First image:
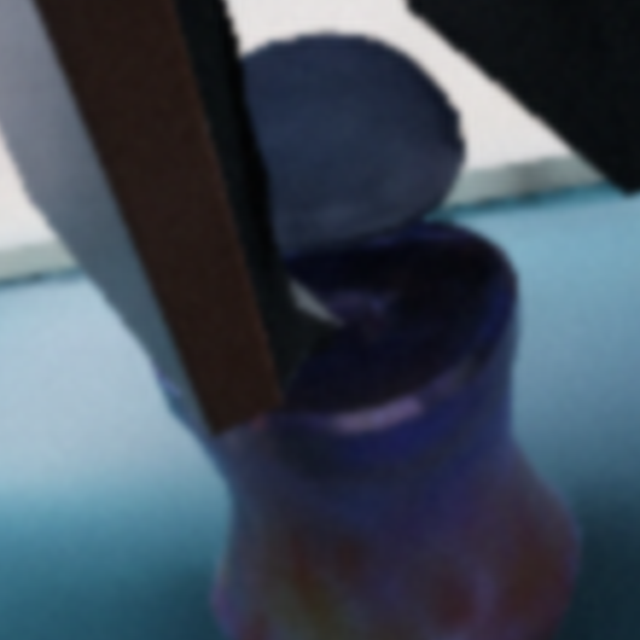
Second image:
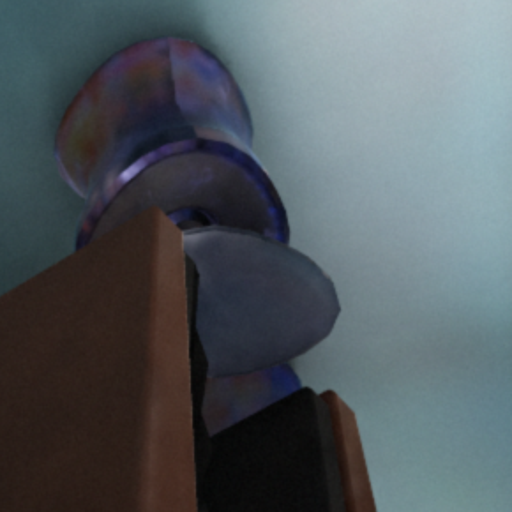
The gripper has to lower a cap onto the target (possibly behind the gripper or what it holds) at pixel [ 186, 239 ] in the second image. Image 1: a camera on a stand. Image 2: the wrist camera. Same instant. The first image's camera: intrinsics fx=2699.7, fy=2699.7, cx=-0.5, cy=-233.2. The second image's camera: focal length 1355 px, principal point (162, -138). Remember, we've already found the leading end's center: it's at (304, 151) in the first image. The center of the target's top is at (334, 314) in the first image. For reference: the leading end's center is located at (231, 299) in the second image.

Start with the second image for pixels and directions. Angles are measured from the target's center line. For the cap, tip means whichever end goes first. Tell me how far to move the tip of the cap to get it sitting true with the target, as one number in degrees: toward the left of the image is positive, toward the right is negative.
12°
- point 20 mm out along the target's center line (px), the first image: (261, 23)
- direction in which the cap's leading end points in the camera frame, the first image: [0.22, 0.84, 0.50]
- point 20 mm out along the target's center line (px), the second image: (225, 382)
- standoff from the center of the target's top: 9.8 mm
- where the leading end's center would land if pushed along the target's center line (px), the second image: (212, 234)
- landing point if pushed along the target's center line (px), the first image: (338, 289)
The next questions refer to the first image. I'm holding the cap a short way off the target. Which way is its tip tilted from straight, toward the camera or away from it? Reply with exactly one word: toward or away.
away
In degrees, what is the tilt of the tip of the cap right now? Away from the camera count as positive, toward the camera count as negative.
+12°
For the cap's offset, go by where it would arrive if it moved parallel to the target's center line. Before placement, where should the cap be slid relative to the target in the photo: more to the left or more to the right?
It should be slid more to the left.
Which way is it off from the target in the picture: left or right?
Right
